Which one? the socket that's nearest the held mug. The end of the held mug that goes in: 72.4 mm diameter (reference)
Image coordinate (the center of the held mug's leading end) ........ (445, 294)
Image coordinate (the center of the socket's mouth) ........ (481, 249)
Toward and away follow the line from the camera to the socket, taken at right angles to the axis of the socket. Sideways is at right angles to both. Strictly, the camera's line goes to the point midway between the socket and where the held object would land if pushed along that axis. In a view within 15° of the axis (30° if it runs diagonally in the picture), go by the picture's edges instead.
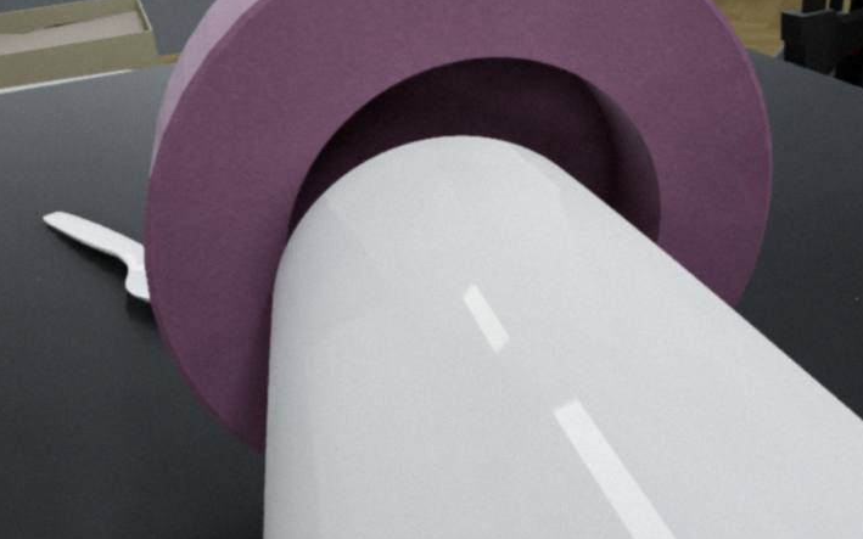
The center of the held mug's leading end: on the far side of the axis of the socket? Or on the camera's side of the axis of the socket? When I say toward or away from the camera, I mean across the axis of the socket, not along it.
far side
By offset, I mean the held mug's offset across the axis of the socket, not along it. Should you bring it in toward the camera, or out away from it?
In toward the camera
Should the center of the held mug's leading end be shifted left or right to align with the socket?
right
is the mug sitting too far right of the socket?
no
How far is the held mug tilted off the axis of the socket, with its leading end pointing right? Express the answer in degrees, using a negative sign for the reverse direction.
0.9
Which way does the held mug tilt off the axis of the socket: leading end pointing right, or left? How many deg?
0.9° right
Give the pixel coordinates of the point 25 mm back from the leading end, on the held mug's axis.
(477, 364)
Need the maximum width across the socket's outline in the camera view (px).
389
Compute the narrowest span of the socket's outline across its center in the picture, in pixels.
334
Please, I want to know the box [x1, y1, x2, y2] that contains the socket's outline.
[286, 58, 660, 409]
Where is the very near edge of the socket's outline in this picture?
(394, 84)
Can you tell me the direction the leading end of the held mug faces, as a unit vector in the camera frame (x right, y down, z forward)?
[-0.22, -0.45, 0.86]
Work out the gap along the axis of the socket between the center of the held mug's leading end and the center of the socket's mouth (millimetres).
2
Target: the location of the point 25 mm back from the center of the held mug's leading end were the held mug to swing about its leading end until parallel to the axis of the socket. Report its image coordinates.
(479, 363)
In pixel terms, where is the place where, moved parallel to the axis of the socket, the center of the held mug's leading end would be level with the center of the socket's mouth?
(443, 291)
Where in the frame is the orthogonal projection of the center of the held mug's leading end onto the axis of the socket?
(483, 253)
